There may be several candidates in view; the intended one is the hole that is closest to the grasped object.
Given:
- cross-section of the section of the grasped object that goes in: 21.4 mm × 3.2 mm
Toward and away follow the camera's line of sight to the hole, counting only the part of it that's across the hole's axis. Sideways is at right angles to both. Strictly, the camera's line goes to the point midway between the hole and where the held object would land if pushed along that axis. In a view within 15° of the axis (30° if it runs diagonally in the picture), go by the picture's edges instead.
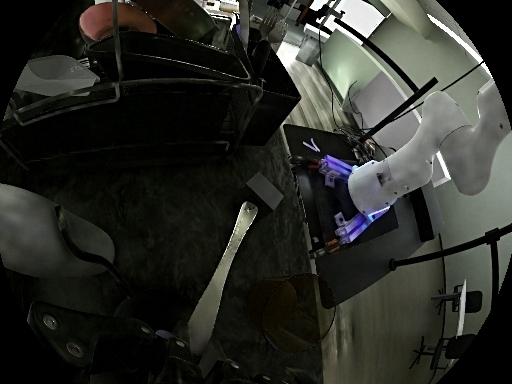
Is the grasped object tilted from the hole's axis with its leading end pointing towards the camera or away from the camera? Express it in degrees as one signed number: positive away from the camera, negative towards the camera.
+12

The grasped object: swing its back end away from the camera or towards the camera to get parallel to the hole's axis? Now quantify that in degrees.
12° away

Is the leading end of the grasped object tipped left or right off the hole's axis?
left

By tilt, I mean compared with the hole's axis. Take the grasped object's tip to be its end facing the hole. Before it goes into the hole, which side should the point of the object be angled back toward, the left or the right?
It should be angled back toward the right.

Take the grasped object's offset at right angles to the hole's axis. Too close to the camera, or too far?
Too close.

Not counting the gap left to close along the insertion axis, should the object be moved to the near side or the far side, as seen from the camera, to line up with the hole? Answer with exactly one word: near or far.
far
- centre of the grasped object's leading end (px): (251, 203)
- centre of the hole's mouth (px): (255, 200)
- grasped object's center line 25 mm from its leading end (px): (246, 215)
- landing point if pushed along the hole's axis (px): (256, 198)
